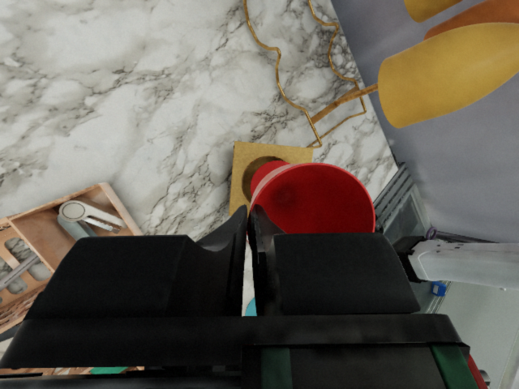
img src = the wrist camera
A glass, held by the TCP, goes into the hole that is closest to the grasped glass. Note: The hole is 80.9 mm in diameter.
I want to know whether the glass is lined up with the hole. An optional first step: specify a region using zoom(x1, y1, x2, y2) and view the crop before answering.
zoom(200, 130, 330, 260)
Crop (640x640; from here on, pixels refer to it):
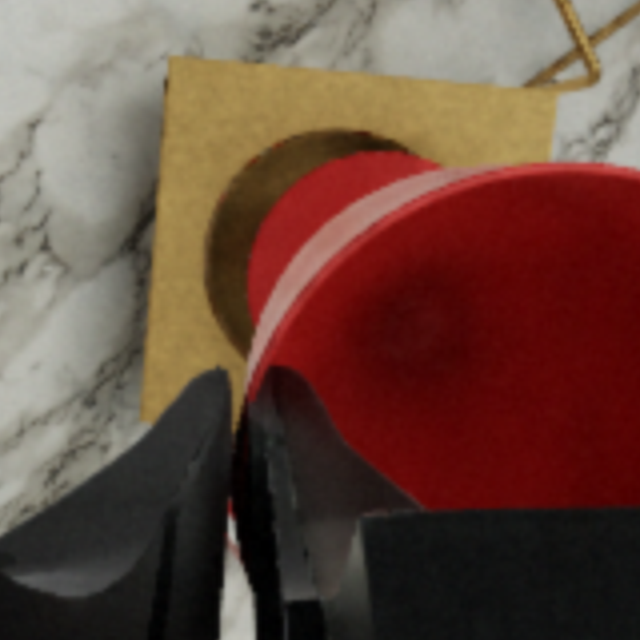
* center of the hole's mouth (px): x=336, y=264
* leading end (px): x=378, y=283
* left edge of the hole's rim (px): x=202, y=263
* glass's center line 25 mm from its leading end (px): x=391, y=298
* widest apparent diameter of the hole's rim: 269 px
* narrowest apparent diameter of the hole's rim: 265 px
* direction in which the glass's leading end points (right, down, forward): [-0.06, -0.19, 0.98]
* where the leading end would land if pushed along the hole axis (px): x=376, y=281

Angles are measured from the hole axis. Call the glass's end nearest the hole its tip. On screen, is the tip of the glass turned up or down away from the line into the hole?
up

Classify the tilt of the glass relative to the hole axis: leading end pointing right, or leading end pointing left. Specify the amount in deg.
5 degrees left

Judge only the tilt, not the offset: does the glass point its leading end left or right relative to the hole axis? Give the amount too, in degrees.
5 degrees left

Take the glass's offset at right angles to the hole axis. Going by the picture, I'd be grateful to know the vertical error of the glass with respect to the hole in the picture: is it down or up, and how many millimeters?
Down, 5.1 mm

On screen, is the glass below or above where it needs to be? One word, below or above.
below

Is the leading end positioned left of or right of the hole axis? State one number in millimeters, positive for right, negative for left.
12.1

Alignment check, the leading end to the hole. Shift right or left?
left
